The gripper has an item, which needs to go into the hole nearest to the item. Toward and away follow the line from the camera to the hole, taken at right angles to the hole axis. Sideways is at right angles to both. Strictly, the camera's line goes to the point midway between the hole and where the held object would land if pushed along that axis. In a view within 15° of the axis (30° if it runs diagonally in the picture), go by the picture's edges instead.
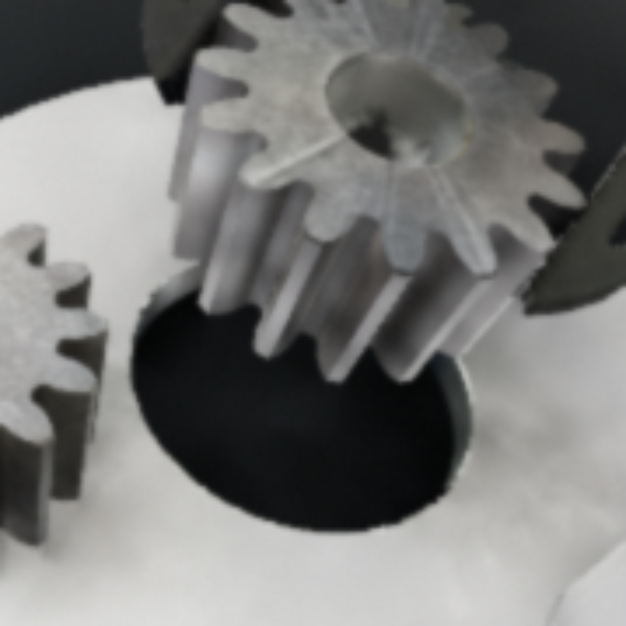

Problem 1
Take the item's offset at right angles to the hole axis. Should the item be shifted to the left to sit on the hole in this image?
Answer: No
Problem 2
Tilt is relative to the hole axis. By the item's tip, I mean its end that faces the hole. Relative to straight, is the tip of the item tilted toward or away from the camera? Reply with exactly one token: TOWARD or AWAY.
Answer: AWAY
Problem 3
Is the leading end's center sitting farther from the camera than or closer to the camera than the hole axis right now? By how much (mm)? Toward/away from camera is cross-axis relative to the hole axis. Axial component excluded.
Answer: 2.9 mm farther
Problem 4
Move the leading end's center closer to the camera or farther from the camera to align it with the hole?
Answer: closer
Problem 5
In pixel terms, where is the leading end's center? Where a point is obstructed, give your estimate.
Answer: (337, 233)
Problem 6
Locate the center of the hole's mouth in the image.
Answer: (307, 376)
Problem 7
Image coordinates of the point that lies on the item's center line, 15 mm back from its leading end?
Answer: (371, 166)
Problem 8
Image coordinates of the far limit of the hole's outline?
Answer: (354, 264)
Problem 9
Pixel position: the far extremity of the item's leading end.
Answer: (387, 123)
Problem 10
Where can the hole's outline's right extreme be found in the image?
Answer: (469, 451)
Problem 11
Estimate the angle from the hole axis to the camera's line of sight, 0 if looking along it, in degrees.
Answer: 38.7
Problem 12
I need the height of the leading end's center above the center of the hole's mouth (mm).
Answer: 26.0
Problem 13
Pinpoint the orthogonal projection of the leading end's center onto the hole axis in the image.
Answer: (359, 259)
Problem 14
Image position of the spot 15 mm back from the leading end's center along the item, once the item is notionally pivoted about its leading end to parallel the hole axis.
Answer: (371, 149)
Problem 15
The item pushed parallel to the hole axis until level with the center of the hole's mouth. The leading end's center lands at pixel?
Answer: (289, 352)
